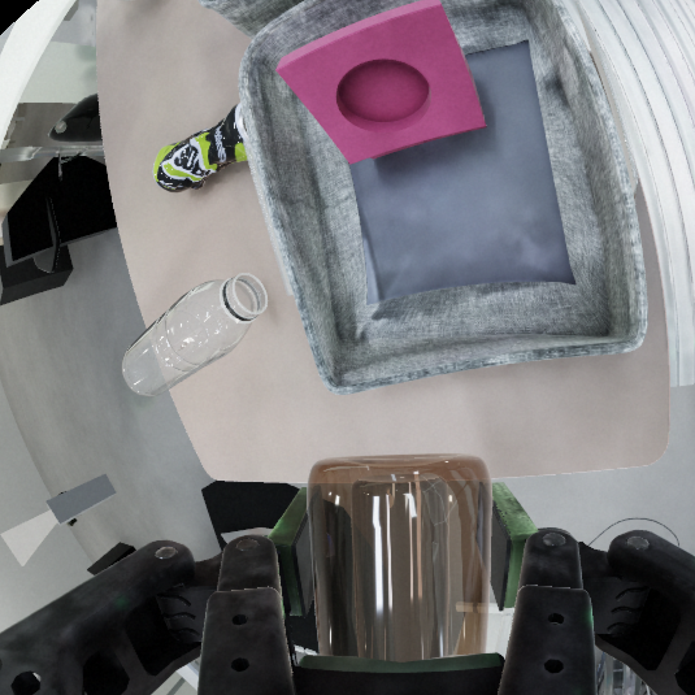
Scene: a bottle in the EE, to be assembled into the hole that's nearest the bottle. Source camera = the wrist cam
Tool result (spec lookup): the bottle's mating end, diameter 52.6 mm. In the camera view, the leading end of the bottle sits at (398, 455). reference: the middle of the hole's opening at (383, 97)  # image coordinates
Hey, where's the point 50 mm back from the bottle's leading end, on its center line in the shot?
(402, 617)

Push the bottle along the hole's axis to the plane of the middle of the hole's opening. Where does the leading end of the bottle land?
(388, 82)

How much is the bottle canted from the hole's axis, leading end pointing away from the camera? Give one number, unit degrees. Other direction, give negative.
-7

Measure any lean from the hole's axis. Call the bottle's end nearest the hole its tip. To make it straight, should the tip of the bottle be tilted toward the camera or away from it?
The tip should be tilted 7° away from the camera.

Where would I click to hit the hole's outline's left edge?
(336, 100)

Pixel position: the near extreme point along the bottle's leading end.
(400, 458)

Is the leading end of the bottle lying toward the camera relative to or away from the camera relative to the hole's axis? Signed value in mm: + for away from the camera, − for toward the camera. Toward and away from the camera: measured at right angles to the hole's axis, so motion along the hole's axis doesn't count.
-10.8

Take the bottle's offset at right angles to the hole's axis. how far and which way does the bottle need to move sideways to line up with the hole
3.2 mm left

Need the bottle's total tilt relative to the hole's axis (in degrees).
7 deg
